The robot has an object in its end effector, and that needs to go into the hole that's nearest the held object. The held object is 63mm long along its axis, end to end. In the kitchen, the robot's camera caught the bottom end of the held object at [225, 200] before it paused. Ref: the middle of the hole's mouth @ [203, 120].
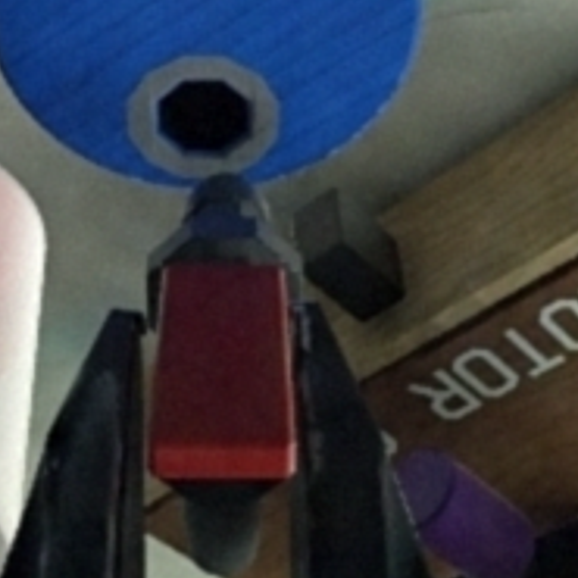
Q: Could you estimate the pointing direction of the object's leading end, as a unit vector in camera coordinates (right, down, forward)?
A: [0.00, -0.45, 0.89]
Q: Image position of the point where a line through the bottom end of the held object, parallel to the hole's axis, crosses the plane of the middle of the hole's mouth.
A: [225, 150]
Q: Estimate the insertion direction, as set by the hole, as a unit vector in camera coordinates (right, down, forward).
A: [-0.01, -0.59, 0.81]
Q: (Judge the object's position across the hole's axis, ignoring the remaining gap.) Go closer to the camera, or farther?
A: Closer.
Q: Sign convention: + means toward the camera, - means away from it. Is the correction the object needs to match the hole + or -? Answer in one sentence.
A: The correction is +.
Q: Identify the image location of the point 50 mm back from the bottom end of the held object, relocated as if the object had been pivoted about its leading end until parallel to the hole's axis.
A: [227, 512]
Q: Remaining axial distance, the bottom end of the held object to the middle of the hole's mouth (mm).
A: 11.5 mm
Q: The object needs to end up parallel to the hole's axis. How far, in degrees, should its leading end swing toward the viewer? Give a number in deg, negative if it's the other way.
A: 10
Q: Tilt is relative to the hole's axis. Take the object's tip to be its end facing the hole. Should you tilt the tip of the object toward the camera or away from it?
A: toward
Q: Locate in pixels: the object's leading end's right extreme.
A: [262, 201]
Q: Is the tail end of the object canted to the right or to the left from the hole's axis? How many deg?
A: Left, 1°
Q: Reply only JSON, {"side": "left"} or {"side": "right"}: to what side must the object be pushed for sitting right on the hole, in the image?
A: {"side": "left"}
